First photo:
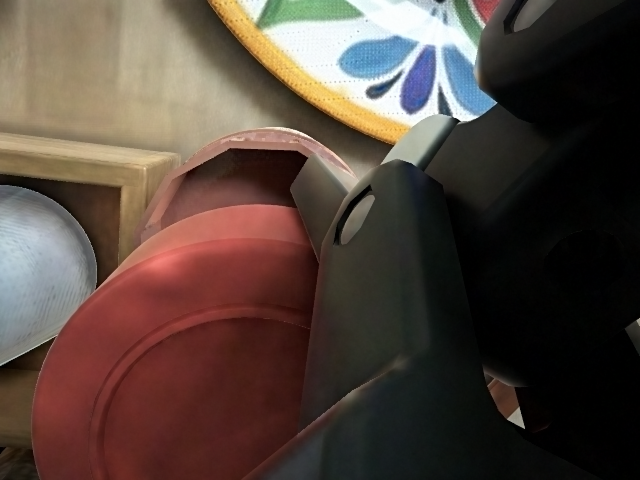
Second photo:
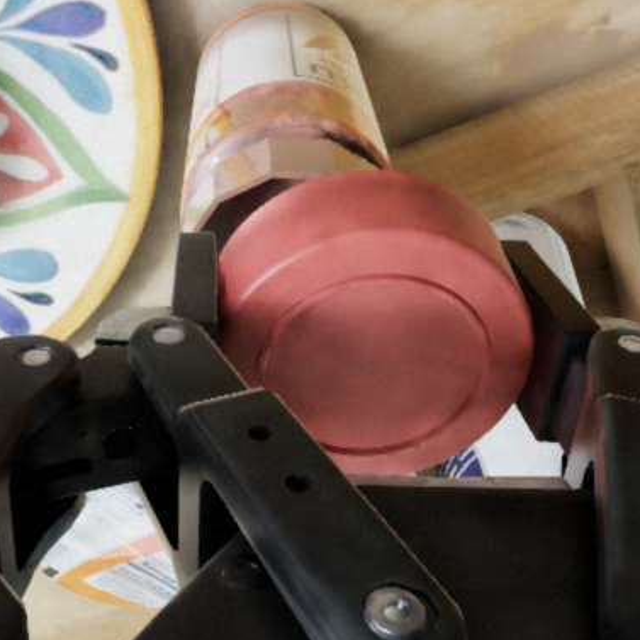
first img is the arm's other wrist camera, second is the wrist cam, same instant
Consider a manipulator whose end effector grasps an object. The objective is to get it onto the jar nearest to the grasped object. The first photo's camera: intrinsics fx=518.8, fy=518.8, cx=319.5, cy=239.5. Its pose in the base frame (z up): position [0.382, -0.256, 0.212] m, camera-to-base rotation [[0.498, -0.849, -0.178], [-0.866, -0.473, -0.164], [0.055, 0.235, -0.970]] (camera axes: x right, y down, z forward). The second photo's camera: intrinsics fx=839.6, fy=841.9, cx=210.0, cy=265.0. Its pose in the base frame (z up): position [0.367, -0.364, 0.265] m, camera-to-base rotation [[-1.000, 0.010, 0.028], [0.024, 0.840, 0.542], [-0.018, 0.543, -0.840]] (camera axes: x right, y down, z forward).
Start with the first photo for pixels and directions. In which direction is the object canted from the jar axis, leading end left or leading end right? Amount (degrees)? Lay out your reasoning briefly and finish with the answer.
Leading end at [262, 375]
20 mm back along its center line: [252, 455]
If it were straight, that would be at [254, 453]
The difference has a component of 1.8 px left
At about 8.04 px/mm, that's 1.8 / 8.04 = 0.2 mm
Its rear end leans asin(0.2 / 20) = 1° that way, so its leading end points right
Answer: 1° right
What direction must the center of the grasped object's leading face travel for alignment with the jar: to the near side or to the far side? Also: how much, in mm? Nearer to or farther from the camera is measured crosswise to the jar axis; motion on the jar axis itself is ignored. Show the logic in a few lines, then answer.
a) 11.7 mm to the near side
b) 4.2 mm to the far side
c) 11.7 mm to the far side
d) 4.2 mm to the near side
The first photo: leading end at [262, 375], jar at [262, 268]
The second photo: leading end at [355, 303], jar at [295, 274]
Let g be the gap along the axis, d the offset away from the first photo's camera, and s the offset to the right in the first photo
s ≈ 2.6 mm
In the first photo it looks 16.9 mm out along the axis: 0.29 g + 0.96 d - 0.04 s = 16.9
In the second photo it looks 6.8 mm out along the axis: 0.56 g - 0.19 d - 0.81 s = 6.8
Solving: g = 19.9 mm, d = 11.7 mm
Answer: a
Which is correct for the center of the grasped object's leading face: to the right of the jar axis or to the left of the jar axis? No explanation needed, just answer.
right
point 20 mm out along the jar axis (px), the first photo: [255, 305]
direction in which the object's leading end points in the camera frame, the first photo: [-0.04, -0.25, 0.97]
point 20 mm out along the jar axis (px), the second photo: [302, 331]
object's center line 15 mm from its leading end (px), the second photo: [368, 353]
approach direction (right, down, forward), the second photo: [0.02, -0.54, 0.84]
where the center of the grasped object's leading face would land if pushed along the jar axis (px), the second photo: [343, 247]
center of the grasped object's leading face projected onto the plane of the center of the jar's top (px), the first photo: [267, 326]
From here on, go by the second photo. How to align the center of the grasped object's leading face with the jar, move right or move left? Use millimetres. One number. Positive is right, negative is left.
-11.0
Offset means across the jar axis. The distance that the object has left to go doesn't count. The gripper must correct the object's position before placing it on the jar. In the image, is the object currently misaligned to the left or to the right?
To the right
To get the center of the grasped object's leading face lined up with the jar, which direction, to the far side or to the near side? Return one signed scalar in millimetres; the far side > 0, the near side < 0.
4.7
